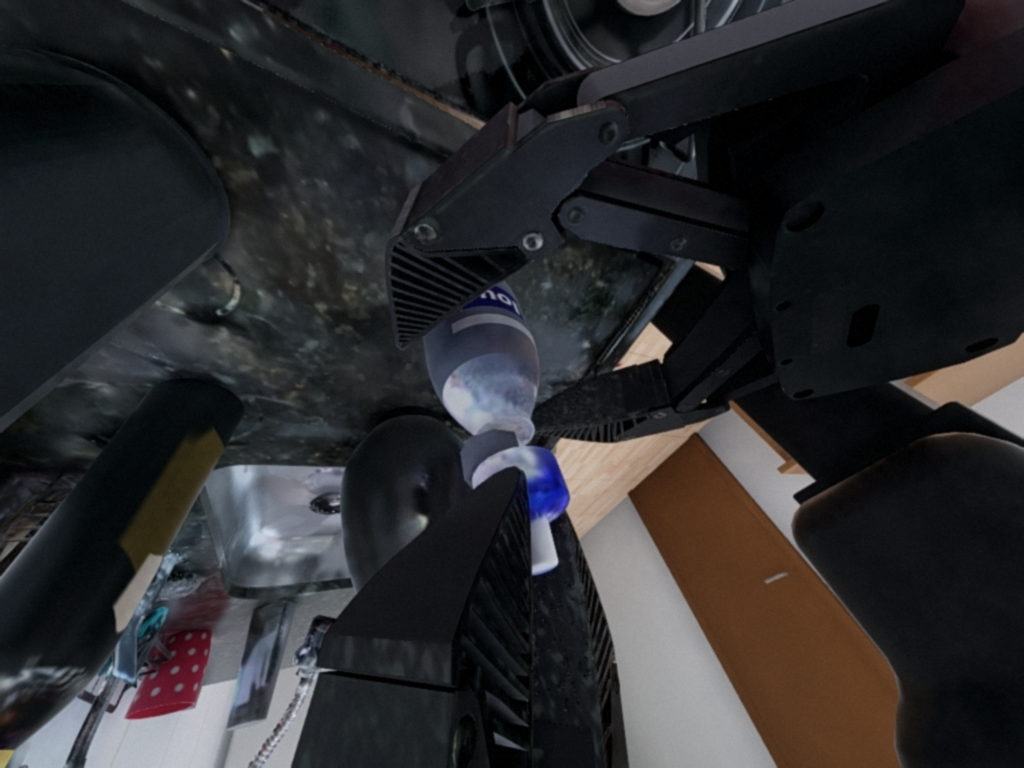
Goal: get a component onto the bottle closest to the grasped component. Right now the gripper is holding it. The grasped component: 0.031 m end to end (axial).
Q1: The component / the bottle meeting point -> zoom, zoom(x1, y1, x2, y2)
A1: zoom(410, 380, 650, 620)
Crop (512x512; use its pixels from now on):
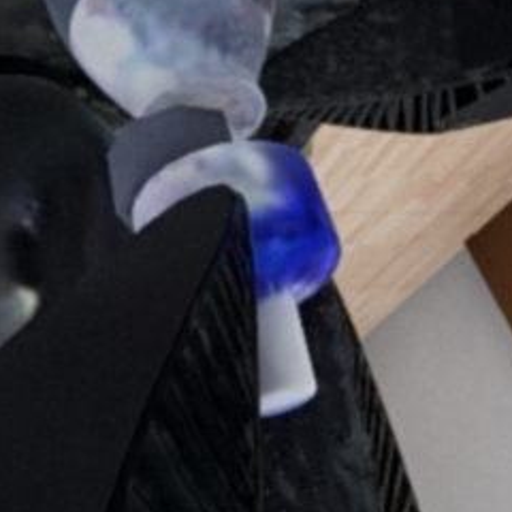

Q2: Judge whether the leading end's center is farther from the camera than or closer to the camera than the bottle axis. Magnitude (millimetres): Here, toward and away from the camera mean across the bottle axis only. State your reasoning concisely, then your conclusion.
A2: Leading end at [223, 196], bottle at [187, 200]
Gap along the axis ≈ 5.3 mm
Pushed straight on, it lands at [215, 168]
Its miss has a component of 23.1 px closer to the camera
Scale that way ≈ 3.12 px/mm
Offset = 23.1 / 3.12 = 7.4 mm
Final answer: 7.4 mm closer

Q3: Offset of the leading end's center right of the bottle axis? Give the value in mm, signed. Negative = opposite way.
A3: 6.1

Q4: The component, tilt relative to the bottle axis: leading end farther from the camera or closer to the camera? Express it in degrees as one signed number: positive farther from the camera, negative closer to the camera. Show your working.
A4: If it were straight, the component would be seen about 60° from end-on
It's seen about 60° from end-on
Its tail end leans 60 - 60 = 0°
Final answer: 0
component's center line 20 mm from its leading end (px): [257, 318]
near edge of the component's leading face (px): [211, 143]
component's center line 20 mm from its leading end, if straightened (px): [258, 318]
